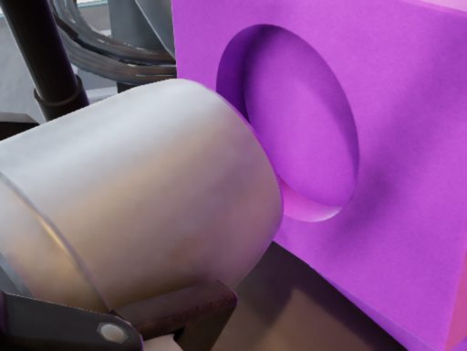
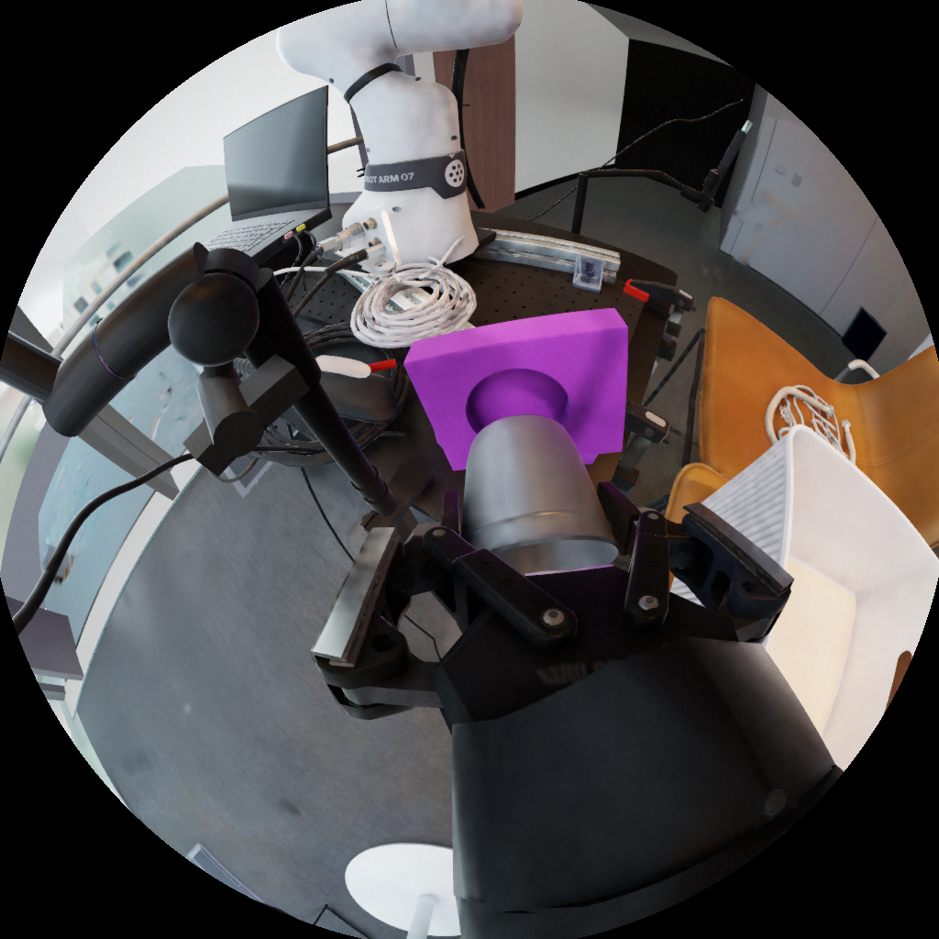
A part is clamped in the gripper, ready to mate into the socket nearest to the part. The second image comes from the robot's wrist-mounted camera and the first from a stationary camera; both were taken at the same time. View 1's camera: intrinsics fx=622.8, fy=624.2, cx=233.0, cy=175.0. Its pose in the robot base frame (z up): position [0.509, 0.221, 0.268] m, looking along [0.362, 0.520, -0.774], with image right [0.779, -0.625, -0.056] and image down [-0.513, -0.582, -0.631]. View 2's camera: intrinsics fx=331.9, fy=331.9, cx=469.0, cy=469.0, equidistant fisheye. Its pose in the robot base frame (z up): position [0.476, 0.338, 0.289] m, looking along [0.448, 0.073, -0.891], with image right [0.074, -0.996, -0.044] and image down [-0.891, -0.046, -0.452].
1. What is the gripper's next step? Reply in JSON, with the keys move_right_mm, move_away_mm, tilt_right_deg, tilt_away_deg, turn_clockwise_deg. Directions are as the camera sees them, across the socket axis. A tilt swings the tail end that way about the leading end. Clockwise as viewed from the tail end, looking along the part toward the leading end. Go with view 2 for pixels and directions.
{"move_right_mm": -0.1, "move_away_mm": -3.0, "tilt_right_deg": -7, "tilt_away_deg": -7, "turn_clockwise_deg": 0}
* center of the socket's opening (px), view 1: (279, 127)
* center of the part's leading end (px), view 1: (213, 163)
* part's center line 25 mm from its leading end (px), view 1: (150, 207)
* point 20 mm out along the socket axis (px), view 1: (231, 147)
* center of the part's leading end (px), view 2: (519, 446)
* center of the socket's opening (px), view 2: (518, 412)
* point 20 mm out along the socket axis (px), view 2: (519, 434)
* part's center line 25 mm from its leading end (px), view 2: (526, 483)
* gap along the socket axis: 27 mm
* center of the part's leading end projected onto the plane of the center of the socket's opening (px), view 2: (518, 416)
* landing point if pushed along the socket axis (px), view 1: (279, 134)
